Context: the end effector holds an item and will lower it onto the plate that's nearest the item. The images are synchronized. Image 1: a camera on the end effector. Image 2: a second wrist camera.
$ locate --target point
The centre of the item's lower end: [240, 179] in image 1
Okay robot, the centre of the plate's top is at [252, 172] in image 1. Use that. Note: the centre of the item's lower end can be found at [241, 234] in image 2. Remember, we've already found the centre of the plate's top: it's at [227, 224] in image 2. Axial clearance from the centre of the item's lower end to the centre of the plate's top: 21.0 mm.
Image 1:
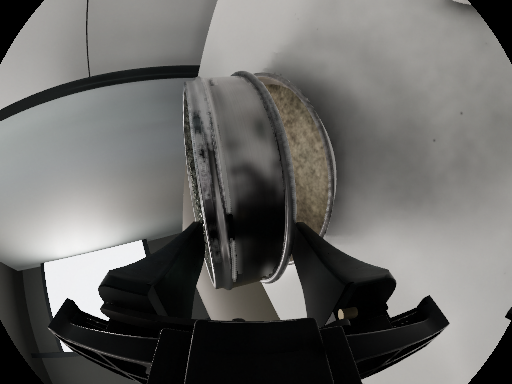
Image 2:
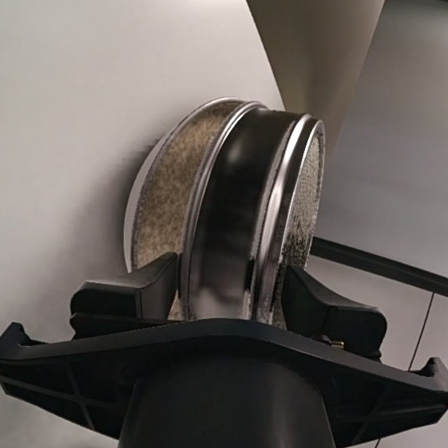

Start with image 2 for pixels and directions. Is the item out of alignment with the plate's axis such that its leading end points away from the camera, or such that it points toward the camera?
toward
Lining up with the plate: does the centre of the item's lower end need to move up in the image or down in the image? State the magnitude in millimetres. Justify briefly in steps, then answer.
Leading end at [241, 234], plate at [227, 224]
Gap along the axis ≈ 21.0 mm
Pushed straight on, it lands at [220, 228]
Its miss has a component of 5.1 px down in the image
Scale that way ≈ 1.18 px/mm
Offset = 5.1 / 1.18 = 4.3 mm
So: up, 4.3 mm
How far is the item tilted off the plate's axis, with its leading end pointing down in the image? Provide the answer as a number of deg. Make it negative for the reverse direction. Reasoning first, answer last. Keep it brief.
Leading end at [241, 234]
30 mm back along its center line: [278, 241]
If it were straight, that would be at [275, 244]
The difference has a component of 3.3 px up in the image
At about 1.29 px/mm, that's 3.3 / 1.29 = 2.6 mm
Its back end leans asin(2.6 / 30) = 5° that way, so its leading end points down in the image
So: +5
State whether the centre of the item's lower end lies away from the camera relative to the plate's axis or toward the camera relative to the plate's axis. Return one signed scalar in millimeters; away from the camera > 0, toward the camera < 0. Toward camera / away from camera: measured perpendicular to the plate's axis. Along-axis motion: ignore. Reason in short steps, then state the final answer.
Image 2: leading end at [241, 234], plate at [227, 224]
Image 1: leading end at [240, 179], plate at [252, 172]
Let g be the gap along the axis, d the offset away from image 2's camera, and s the offset downward in image 2
s ≈ 4.4 mm
In image 2 it looks 13.1 mm out along the axis: 0.88 g + 0.48 d = 13.1
In image 1 it looks 4.1 mm across the axis (down is positive): -0.67 d - 0.74 s = 4.1
Solving: g = 20.9 mm, d = -11.0 mm
So: -11.0
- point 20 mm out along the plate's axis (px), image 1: [236, 175]
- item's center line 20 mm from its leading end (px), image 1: [221, 182]
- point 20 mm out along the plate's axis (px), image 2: [247, 230]
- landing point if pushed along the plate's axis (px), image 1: [257, 175]
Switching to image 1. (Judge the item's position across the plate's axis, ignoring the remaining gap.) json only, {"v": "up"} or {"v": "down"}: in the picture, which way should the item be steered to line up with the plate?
{"v": "up"}
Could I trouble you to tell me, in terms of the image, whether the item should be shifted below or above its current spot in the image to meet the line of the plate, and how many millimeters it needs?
Above, 4.2 mm
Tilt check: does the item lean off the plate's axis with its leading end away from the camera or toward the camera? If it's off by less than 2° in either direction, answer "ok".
toward
